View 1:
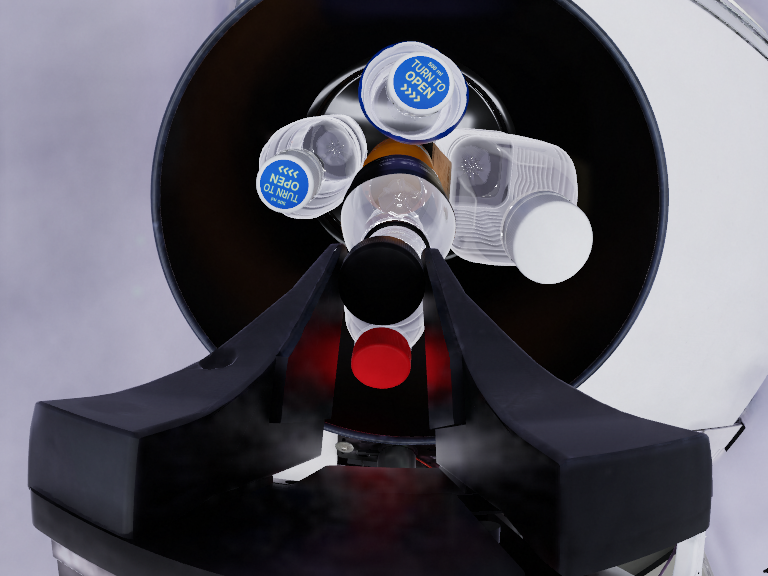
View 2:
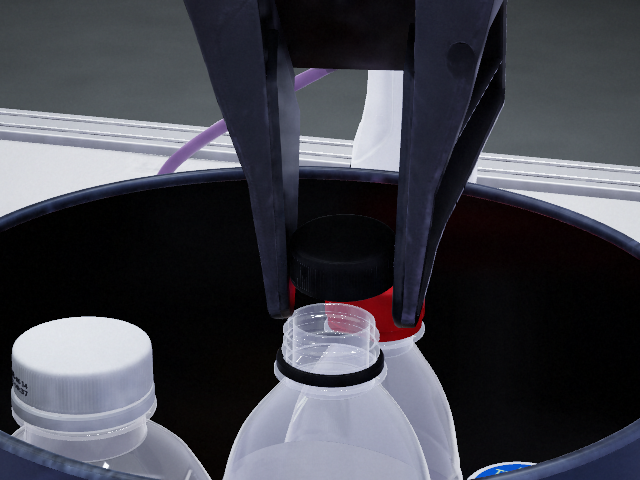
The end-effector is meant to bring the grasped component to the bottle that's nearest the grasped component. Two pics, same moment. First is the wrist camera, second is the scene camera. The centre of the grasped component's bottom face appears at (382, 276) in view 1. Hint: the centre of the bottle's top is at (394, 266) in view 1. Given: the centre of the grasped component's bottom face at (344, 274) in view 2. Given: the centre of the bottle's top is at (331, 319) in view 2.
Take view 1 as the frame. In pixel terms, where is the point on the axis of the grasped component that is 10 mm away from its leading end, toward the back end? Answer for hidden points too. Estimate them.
(381, 285)

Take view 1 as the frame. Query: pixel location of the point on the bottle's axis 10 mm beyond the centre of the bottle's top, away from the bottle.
(393, 277)

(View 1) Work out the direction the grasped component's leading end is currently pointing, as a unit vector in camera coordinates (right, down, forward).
[0.04, -0.33, 0.94]

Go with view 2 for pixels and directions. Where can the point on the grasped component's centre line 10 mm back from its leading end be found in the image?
(343, 242)

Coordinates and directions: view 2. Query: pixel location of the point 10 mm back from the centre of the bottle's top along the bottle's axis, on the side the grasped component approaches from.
(332, 286)

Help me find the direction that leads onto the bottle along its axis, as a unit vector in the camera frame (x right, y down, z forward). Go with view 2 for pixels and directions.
[-0.01, 0.93, 0.36]

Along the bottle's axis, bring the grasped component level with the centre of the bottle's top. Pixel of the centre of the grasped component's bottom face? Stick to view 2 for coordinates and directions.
(343, 324)

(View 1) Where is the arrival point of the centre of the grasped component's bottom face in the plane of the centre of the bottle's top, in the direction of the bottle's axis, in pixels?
(385, 259)

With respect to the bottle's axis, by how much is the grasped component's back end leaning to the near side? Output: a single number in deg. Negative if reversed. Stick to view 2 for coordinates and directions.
+8

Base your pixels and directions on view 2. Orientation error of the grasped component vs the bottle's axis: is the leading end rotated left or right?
Right

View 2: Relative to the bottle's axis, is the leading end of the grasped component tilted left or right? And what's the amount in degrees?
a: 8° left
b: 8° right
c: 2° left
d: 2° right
d

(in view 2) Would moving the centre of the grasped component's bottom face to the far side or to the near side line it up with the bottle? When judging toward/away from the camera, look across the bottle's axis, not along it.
Far side

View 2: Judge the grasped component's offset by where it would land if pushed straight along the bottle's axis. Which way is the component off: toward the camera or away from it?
Toward the camera, 3.1 mm.

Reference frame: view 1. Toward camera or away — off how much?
2.3 mm toward the camera.

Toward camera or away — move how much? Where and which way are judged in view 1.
2.3 mm away from the camera.
